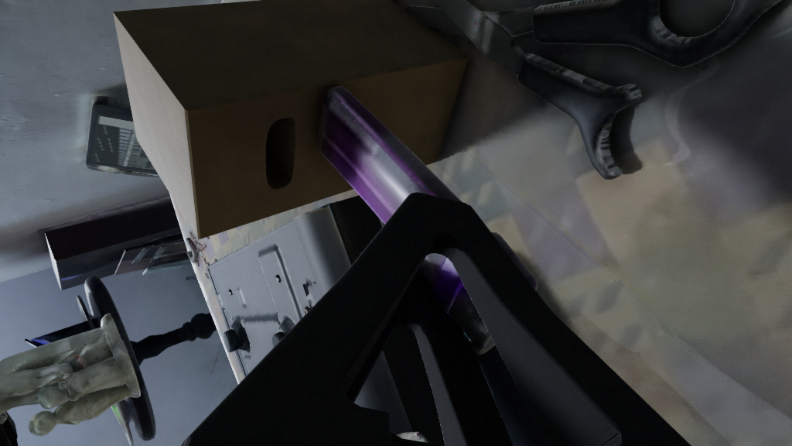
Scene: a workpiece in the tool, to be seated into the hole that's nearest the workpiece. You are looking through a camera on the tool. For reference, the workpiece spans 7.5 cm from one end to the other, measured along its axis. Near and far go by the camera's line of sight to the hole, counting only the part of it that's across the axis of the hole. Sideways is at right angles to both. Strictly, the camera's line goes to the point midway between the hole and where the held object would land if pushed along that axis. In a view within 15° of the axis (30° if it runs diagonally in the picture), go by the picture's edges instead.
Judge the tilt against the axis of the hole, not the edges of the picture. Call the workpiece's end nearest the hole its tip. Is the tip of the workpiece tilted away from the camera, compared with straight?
No

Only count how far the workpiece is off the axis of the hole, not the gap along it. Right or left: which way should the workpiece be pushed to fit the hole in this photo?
It should be pushed to the left.

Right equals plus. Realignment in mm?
-17 mm

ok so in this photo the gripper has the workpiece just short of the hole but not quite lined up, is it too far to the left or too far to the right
too far to the right
